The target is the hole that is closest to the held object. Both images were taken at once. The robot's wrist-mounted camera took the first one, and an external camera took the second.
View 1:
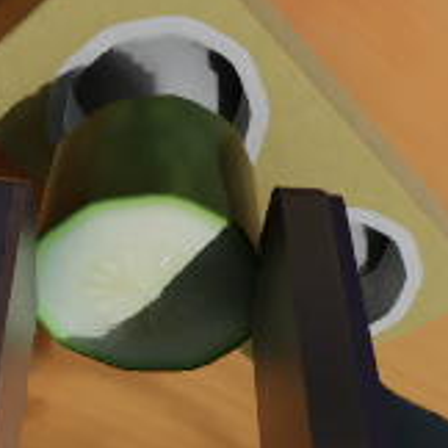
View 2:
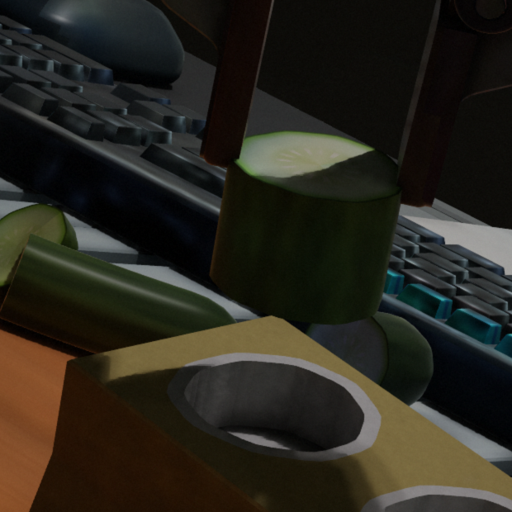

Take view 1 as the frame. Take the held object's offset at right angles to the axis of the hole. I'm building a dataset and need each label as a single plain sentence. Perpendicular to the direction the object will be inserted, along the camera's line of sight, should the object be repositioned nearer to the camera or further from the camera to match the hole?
It should be repositioned further from the camera.
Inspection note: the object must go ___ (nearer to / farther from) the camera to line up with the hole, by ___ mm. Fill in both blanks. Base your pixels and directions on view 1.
Farther from, 2.7 mm
